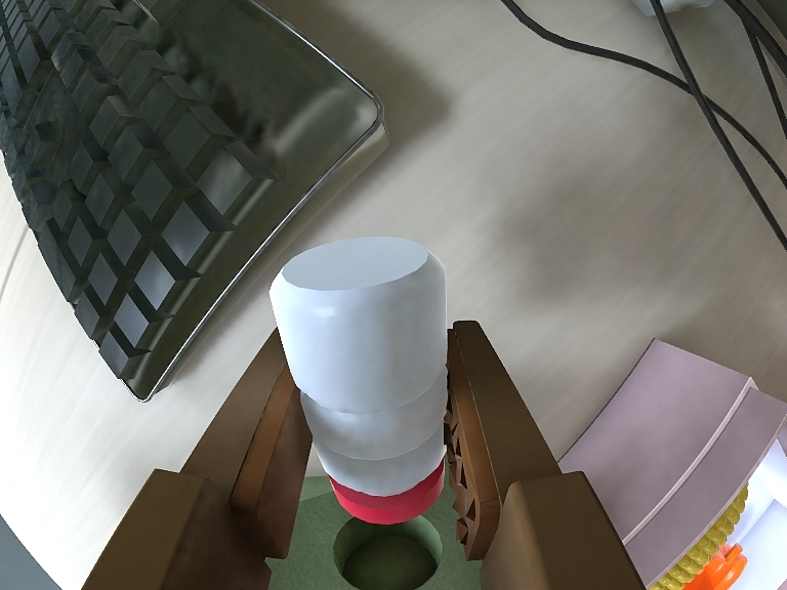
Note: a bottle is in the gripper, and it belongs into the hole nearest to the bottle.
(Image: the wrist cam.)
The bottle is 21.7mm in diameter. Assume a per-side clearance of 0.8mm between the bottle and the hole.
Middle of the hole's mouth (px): (387, 548)
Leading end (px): (388, 480)
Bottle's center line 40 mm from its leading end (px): (358, 288)
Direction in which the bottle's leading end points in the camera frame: [0.09, 0.90, 0.43]
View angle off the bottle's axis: 35.6°
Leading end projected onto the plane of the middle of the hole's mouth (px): (392, 528)
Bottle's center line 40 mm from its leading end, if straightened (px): (376, 280)
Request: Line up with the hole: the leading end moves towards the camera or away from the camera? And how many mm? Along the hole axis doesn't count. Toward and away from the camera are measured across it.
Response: Towards, 5.2 mm
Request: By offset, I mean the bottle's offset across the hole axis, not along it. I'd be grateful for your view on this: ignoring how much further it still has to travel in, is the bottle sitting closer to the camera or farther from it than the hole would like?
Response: farther
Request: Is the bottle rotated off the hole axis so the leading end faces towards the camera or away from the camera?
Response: Away
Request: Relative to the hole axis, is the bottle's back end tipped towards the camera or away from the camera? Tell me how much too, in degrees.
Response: Towards, 3.1°
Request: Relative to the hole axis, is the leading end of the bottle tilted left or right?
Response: Right
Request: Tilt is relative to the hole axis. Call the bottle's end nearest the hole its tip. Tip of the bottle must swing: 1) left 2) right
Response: 1
